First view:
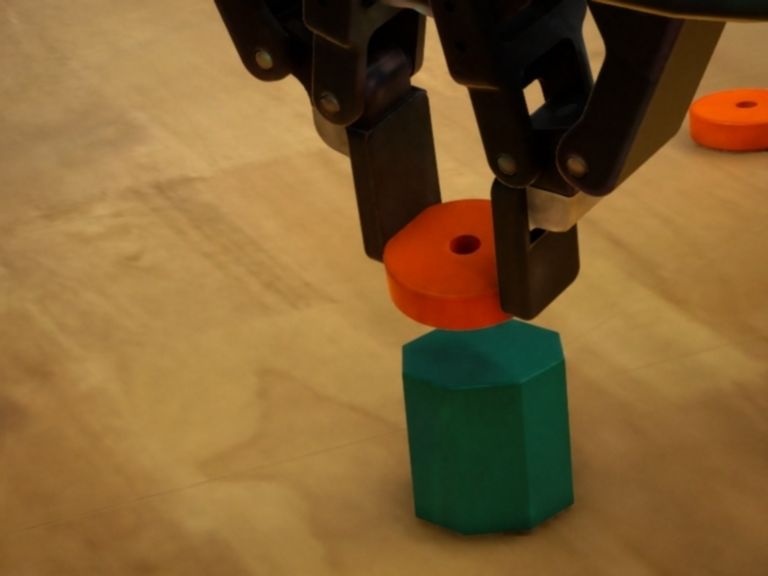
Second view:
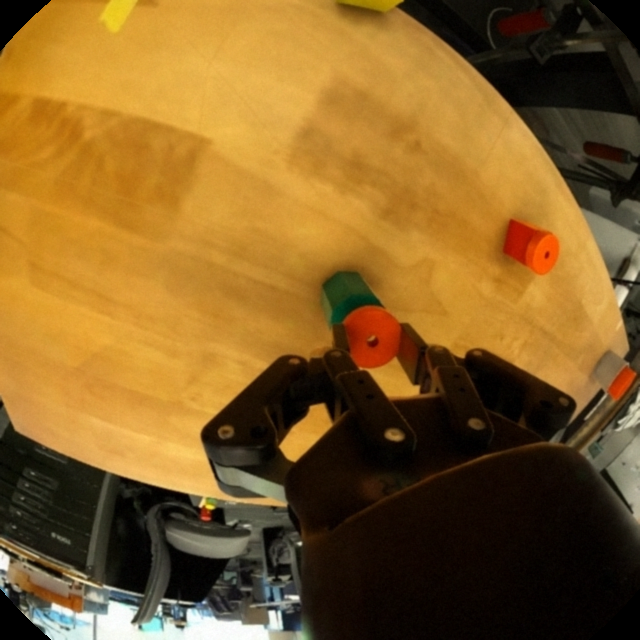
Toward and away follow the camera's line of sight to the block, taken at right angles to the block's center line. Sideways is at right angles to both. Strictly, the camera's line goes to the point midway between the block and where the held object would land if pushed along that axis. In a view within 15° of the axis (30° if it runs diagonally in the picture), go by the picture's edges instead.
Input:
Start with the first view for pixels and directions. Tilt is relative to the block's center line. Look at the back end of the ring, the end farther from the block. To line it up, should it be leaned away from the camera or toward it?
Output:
Away

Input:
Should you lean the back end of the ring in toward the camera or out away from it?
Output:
away

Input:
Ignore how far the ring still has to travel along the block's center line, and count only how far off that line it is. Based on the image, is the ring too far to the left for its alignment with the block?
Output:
Yes

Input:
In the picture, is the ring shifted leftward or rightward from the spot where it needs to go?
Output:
It's shifted leftward.

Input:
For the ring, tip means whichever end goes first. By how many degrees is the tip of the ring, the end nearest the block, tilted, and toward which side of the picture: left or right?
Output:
2° to the right

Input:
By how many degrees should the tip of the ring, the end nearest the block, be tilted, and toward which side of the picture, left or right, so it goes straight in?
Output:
2° to the left
